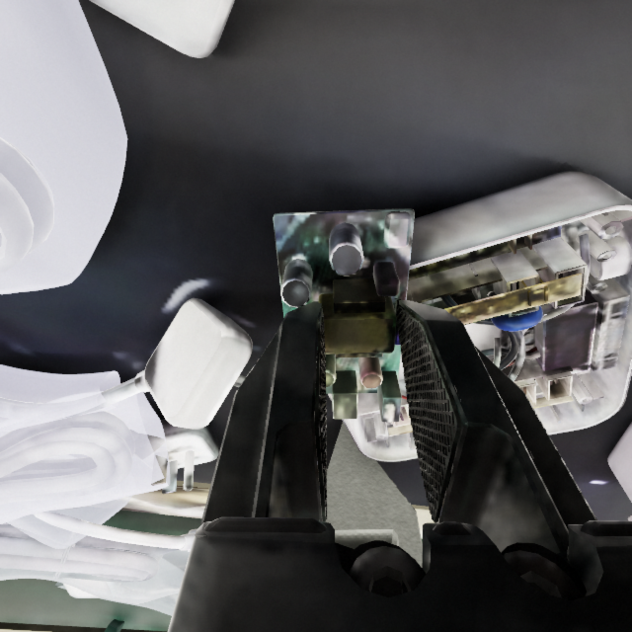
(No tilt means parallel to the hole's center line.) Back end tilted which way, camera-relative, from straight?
Away from the camera.
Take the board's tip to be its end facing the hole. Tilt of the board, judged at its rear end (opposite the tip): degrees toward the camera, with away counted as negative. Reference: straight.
-7°
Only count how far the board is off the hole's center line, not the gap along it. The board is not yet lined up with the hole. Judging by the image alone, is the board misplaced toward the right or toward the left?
Toward the right
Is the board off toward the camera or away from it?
away
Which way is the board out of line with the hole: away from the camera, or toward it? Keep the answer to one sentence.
It is out of line away from the camera.
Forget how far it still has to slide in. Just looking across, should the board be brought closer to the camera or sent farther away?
closer
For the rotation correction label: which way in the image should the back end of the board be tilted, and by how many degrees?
Left, 2°
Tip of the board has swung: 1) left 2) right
1
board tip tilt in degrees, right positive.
-2
